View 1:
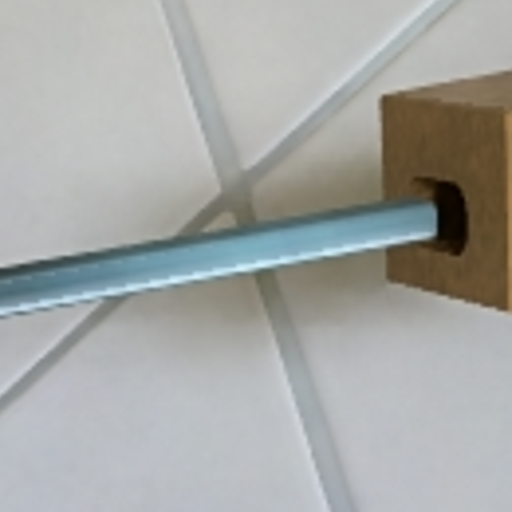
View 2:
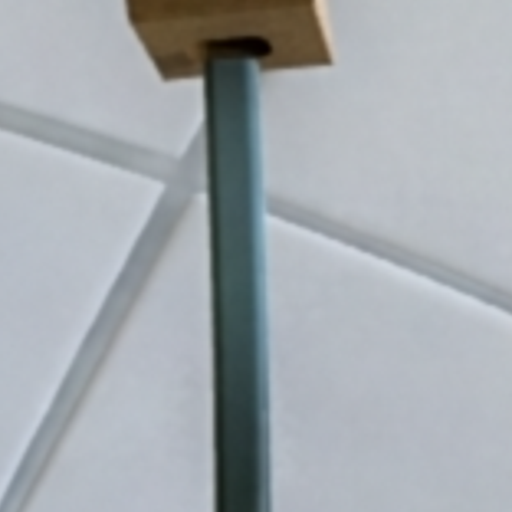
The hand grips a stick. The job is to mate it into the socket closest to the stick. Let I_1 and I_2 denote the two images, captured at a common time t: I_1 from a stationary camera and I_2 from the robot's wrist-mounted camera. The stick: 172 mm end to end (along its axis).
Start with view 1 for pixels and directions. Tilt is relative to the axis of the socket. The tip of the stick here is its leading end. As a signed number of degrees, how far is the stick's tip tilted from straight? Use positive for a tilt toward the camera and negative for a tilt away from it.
+3.0°

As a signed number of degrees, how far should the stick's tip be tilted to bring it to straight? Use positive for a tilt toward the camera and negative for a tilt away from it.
-3.0°

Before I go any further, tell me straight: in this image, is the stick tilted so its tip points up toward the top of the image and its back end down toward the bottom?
No

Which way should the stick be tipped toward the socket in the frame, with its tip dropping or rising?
rising
